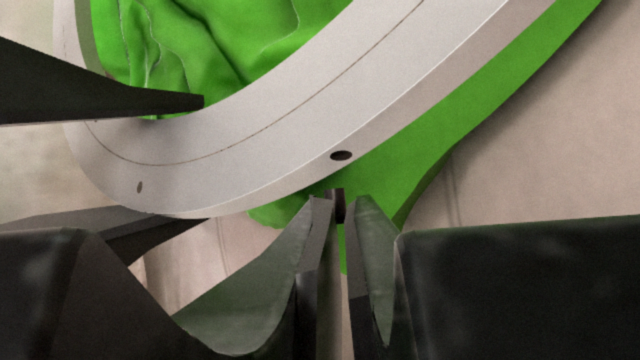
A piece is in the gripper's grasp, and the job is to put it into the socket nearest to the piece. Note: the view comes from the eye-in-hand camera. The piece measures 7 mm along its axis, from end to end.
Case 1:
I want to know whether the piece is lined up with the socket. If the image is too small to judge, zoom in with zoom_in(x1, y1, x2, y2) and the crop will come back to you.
zoom_in(280, 140, 380, 240)
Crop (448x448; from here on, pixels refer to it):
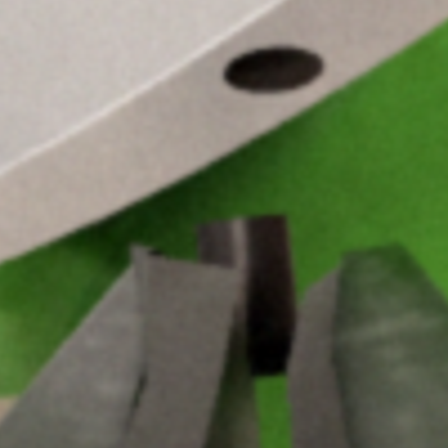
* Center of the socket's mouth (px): (274, 70)
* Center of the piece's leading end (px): (241, 220)
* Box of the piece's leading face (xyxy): [195, 214, 286, 226]
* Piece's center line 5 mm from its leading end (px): (254, 331)
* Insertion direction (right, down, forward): [-0.08, -0.90, 0.42]
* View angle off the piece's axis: 87 degrees
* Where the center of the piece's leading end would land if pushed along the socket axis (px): (232, 126)

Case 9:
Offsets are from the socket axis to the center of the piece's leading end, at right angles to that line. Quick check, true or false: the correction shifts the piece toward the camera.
True

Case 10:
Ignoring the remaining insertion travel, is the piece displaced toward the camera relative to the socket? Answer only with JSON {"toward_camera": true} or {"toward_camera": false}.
{"toward_camera": false}

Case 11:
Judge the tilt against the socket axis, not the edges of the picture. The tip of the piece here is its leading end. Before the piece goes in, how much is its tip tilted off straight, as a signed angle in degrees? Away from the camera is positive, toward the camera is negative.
-21°

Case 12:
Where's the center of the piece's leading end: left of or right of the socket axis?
Left

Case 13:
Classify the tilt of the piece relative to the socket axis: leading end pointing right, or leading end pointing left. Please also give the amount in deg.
1 degree left

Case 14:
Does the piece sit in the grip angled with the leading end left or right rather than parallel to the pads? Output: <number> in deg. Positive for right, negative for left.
-3
